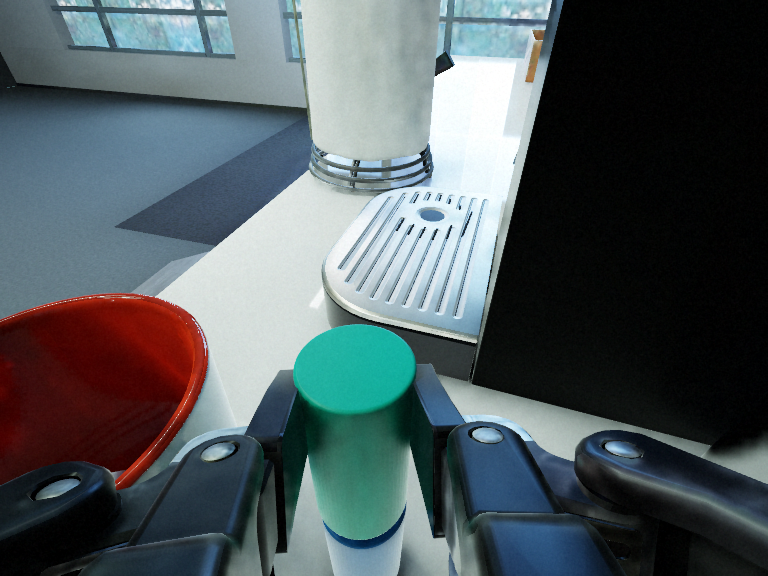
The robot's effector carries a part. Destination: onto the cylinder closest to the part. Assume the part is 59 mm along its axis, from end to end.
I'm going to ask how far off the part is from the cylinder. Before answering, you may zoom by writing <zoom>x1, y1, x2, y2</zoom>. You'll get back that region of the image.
<zoom>230, 286, 520, 576</zoom>
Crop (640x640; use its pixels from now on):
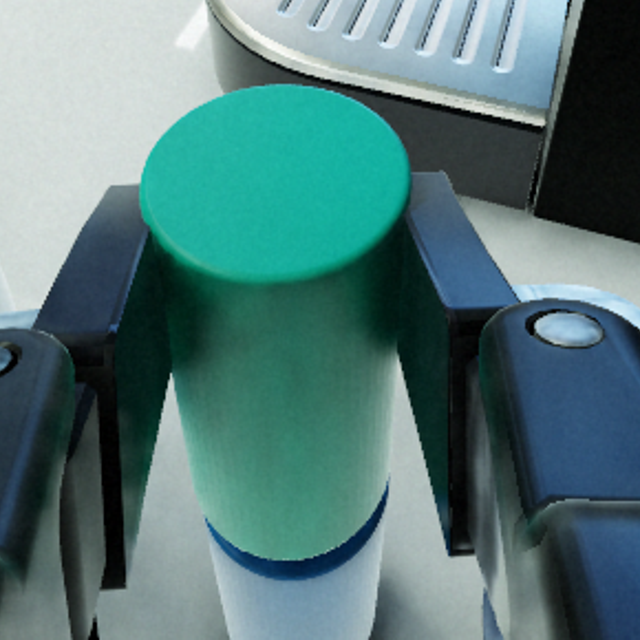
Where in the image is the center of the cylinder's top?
(294, 467)
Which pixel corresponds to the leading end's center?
(291, 452)
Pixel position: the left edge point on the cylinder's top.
(196, 478)
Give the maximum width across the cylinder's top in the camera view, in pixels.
206
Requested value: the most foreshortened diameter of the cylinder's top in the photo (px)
189
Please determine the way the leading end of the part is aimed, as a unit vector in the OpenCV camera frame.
[-0.01, 0.82, 0.57]
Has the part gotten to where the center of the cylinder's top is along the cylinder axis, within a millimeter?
no
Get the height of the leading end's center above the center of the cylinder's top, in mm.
6.9
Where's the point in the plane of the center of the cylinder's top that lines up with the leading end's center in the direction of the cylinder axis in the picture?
(292, 473)
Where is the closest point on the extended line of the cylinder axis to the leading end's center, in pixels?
(292, 447)
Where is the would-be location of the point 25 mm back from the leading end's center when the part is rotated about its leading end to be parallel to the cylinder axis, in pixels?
(285, 365)
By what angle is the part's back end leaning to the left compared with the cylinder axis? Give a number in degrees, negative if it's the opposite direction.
0
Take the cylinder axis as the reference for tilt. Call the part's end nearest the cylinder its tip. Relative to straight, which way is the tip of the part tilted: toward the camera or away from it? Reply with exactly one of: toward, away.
toward
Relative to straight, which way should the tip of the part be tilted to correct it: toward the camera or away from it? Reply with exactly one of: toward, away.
away
